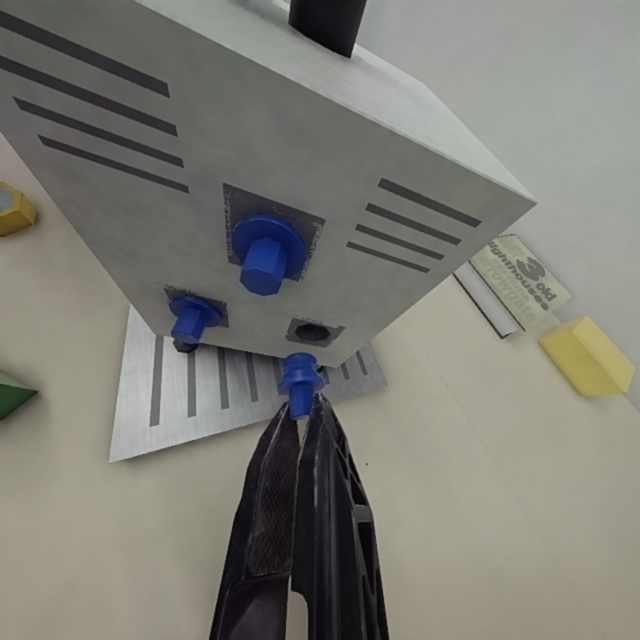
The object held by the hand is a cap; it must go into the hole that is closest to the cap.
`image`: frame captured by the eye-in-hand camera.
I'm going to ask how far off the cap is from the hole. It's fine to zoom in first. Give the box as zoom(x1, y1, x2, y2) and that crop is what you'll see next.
zoom(180, 280, 350, 450)
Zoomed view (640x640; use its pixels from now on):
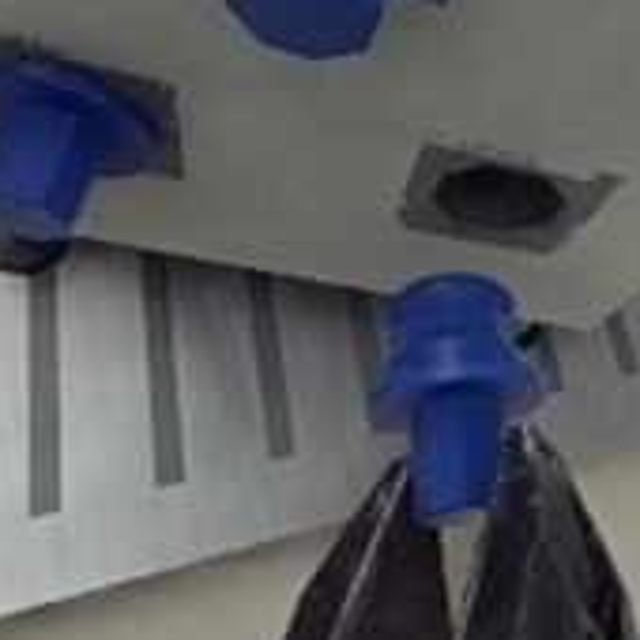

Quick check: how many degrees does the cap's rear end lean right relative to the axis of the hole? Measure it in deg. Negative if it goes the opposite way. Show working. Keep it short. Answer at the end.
Leading end at (448, 295)
20 mm back along its center line: (460, 446)
If it were straight, that would be at (428, 448)
The difference has a component of 31.6 px right
At about 8.16 px/mm, that's 31.6 / 8.16 = 3.9 mm
Its rear end leans asin(3.9 / 20) = 11° that way, so its leading end points left
Answer: 11

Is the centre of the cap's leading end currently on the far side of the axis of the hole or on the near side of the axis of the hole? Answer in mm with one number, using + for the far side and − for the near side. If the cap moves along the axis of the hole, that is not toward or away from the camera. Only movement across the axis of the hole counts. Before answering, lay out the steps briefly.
Leading end at (448, 295), hole at (497, 204)
Gap along the axis ≈ 13.8 mm
Pushed straight in, it lands at (460, 207)
Its miss has a component of 6.5 px to the far side
Scale that way ≈ 3.28 px/mm
Offset = 6.5 / 3.28 = 2.0 mm
Answer: 2.0

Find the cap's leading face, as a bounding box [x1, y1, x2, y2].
[385, 267, 510, 320]

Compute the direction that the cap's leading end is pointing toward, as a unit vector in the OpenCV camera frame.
[-0.13, -0.82, 0.55]

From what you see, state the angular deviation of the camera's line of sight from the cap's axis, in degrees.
66°

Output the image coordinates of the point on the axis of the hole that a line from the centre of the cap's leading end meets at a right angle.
(488, 294)
